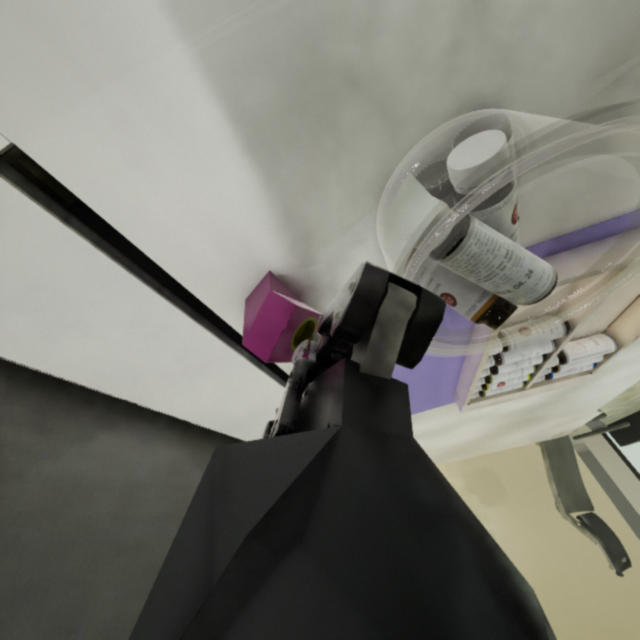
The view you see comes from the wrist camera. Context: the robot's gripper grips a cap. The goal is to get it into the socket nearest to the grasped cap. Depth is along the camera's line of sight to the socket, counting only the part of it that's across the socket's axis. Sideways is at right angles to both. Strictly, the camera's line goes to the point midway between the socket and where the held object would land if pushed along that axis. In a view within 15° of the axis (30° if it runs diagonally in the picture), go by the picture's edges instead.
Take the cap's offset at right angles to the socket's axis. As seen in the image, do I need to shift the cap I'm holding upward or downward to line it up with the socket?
upward
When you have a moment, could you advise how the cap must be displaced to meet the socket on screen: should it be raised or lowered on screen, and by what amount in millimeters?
Raised, 12 mm
